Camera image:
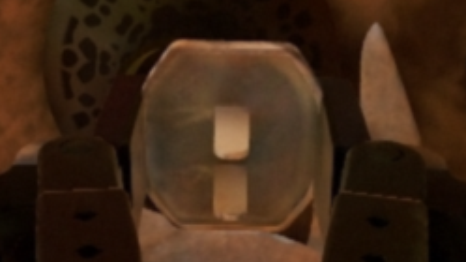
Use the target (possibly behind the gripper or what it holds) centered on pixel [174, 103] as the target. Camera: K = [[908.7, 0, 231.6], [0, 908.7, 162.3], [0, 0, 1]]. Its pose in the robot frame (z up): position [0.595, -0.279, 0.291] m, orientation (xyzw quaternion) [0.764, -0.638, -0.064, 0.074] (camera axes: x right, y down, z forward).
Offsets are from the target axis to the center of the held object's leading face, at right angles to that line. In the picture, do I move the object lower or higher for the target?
Move it higher in the picture.
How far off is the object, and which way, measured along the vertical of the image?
2.3 mm toward the bottom
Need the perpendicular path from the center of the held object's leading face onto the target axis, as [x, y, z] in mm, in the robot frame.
[-0.1, 13.1, 0.0]
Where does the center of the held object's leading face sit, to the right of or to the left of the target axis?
right
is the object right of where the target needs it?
yes
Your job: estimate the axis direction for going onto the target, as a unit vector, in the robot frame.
[0.00, 0.00, -1.00]
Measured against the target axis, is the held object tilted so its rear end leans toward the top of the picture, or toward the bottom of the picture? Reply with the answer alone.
down
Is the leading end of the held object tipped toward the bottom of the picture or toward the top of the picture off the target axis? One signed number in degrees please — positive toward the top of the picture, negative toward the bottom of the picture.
18.9
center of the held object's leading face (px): (231, 135)
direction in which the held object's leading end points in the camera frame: [0.01, -0.50, 0.86]
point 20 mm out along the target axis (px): (168, 116)
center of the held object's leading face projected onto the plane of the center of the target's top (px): (232, 113)
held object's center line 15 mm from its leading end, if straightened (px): (231, 150)
